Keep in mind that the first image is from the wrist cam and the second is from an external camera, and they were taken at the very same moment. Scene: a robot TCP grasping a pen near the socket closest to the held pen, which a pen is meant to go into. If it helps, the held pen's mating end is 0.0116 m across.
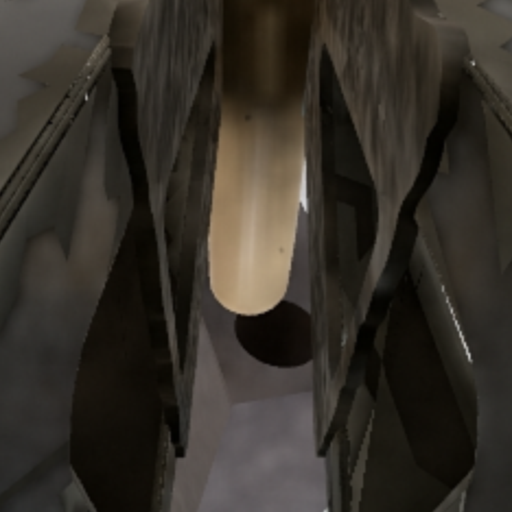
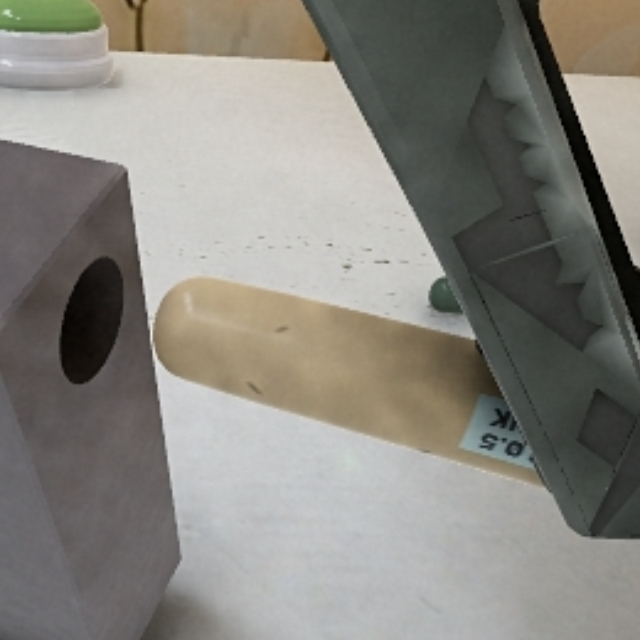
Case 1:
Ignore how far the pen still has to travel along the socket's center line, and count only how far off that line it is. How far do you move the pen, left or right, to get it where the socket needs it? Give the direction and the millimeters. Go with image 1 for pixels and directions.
5.3 mm right
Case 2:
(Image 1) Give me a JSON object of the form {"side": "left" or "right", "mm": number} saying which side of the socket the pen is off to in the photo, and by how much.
{"side": "left", "mm": 5.3}
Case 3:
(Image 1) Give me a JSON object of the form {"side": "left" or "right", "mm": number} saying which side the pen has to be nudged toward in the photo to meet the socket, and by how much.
{"side": "right", "mm": 5.3}
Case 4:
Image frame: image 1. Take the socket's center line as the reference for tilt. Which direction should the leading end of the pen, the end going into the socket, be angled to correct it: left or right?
left
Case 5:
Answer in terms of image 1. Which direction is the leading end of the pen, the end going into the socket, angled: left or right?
right
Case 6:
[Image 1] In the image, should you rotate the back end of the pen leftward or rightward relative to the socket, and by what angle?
Rightward, 10°
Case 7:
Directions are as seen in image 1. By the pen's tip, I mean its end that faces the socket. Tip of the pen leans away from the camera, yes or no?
No
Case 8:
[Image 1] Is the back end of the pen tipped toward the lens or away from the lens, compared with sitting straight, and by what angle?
Away from the lens, 3°
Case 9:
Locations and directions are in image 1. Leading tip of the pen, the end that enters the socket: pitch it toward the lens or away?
Away
